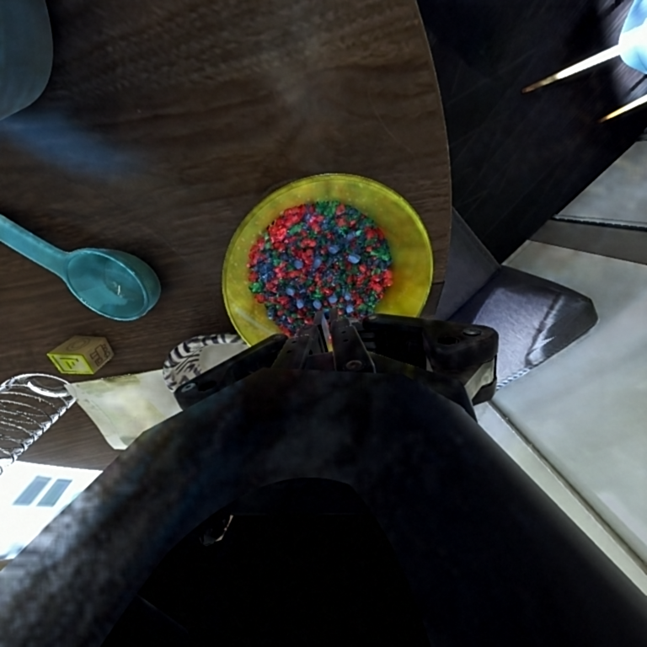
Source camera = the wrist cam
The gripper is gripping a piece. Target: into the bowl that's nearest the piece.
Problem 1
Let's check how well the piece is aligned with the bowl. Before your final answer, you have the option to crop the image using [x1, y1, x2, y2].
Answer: [90, 50, 460, 420]
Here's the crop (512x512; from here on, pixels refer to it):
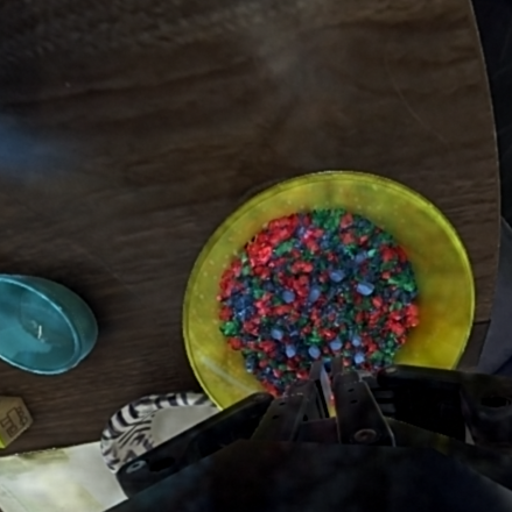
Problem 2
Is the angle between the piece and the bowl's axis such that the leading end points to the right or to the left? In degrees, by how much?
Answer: Unclear from this view: probably between 13 degrees left and 22 degrees right. A closer look or another angle would help.
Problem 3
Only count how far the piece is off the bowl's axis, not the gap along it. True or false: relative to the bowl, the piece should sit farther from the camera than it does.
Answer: False
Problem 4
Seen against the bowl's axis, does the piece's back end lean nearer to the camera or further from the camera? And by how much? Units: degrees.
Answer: Unclear from this view: somewhere between 7 degrees nearer and 29 degrees further. I'd look again from closer, or from another side.
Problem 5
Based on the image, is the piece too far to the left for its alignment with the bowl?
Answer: Yes
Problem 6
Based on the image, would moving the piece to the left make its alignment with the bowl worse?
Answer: Yes
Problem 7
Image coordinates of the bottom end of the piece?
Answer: (328, 363)
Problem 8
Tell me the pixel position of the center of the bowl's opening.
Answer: (336, 350)
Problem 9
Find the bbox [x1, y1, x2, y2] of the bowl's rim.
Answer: [188, 180, 469, 443]
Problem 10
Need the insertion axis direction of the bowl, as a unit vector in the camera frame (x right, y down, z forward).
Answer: [-0.14, -0.57, 0.81]
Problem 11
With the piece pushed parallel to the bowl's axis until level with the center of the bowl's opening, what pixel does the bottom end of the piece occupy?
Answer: (326, 356)
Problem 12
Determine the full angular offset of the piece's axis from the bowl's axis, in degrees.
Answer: 9
